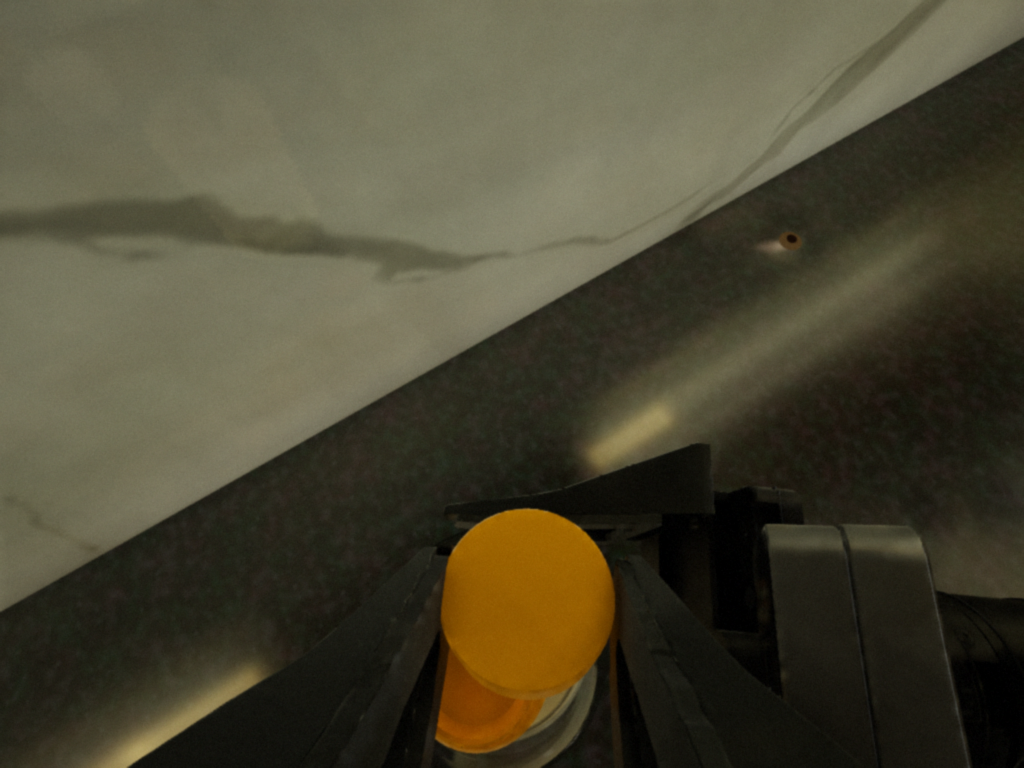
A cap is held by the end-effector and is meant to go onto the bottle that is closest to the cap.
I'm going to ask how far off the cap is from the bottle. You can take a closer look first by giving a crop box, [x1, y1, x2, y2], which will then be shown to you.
[350, 368, 750, 768]
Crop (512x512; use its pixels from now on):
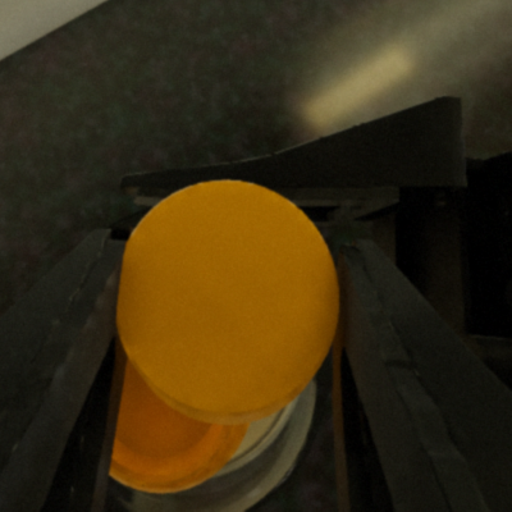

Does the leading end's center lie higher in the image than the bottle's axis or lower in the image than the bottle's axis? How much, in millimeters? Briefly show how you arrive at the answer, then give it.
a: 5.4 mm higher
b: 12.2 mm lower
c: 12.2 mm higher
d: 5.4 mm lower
Leading end at (226, 306), bottle at (158, 392)
Gap along the axis ≈ 14.5 mm
Pushed straight on, it lands at (224, 306)
Its miss has a component of 85.7 px toward the top of the picture
Scale that way ≈ 7.03 px/mm
Offset = 85.7 / 7.03 = 12.2 mm
=> c

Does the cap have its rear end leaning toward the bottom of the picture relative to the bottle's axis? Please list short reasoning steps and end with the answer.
Leading end at (226, 306)
10 mm back along its center line: (225, 291)
If it were straight, that would be at (227, 305)
The difference has a component of 14.9 px toward the top of the picture
At about 8.39 px/mm, that's 14.9 / 8.39 = 1.8 mm
Its rear end leans asin(1.8 / 10) = 10° that way, so its leading end points toward the bottom of the picture
=> no

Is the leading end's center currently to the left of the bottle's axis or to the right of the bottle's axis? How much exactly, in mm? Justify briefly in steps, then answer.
Leading end at (226, 306), bottle at (158, 392)
Gap along the axis ≈ 14.5 mm
Pushed straight on, it lands at (224, 306)
Its miss has a component of 66.1 px to the right
Scale that way ≈ 6.36 px/mm
Offset = 66.1 / 6.36 = 10.4 mm
=> 10.4 mm right

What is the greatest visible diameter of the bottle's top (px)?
184

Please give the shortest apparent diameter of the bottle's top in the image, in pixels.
160

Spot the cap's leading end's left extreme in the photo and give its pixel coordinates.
(123, 306)

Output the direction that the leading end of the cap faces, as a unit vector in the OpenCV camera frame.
[0.03, 0.54, 0.84]
